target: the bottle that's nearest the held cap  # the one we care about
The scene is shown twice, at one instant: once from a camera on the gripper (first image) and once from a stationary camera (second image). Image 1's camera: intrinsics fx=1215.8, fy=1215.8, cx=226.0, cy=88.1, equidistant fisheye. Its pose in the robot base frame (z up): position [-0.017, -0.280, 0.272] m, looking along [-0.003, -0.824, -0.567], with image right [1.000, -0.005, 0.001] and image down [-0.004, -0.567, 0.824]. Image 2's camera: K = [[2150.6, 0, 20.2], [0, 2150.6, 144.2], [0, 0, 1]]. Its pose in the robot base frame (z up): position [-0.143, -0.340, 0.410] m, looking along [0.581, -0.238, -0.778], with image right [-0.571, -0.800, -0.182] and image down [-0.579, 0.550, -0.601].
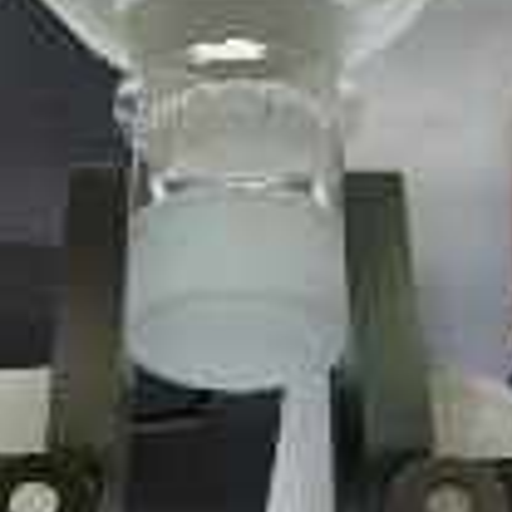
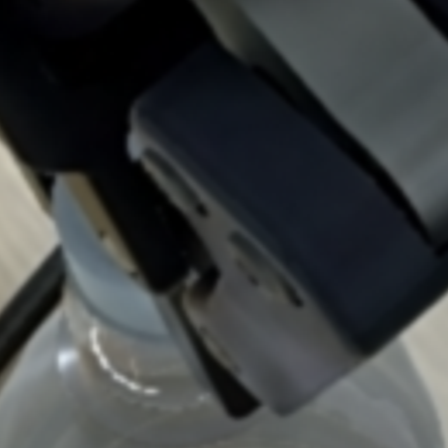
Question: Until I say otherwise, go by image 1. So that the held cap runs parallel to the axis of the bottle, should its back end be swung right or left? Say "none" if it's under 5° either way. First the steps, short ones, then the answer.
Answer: Leading end at [237, 253]
10 mm back along its center line: [237, 327]
If it were straight, that would be at [237, 331]
The difference has a component of 0.2 px left
At about 8.76 px/mm, that's 0.2 / 8.76 = 0.0 mm
Its back end leans asin(0.0 / 10) = 0° that way
Answer: none
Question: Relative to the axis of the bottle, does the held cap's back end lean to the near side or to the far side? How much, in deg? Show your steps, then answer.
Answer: If it were straight, the held cap would be seen about 63° from end-on
It's seen about 57° from end-on
Its back end leans 63 - 57 = 6° to the near side, so its leading end points to the far side
Answer: 6° to the near side
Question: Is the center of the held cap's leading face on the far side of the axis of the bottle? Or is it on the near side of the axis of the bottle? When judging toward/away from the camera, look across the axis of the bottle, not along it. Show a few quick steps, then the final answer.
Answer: Image 1: leading end at [237, 253], bottle at [239, 194]
Image 2: leading end at [187, 237], bottle at [169, 283]
Let g be the gap along the axis, d the offset away from image 1's camera, and s the offset to the right in image 1
s ≈ -0.3 mm
In image 1 it looks 7.1 mm out along the axis: 0.87 g + 0.49 d = 7.1
In image 2 it looks 3.2 mm across the axis (right is positive): 0.89 d - 0.46 s = 3.2
Solving: g = 6.2 mm, d = 3.4 mm
Answer: Far side
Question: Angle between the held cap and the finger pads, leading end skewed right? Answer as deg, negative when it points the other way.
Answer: 0
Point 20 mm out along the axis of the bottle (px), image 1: [240, 350]
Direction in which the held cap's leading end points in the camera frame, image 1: [0.00, -0.76, 0.65]
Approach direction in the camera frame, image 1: [0.00, -0.82, 0.57]
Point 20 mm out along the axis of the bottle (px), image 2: [145, 182]
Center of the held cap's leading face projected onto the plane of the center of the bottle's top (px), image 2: [193, 267]
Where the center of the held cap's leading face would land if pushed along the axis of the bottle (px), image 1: [237, 208]
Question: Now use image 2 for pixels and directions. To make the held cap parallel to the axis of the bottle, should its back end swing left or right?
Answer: Right
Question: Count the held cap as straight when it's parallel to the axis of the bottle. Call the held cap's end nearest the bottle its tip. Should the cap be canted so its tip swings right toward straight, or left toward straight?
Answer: Left
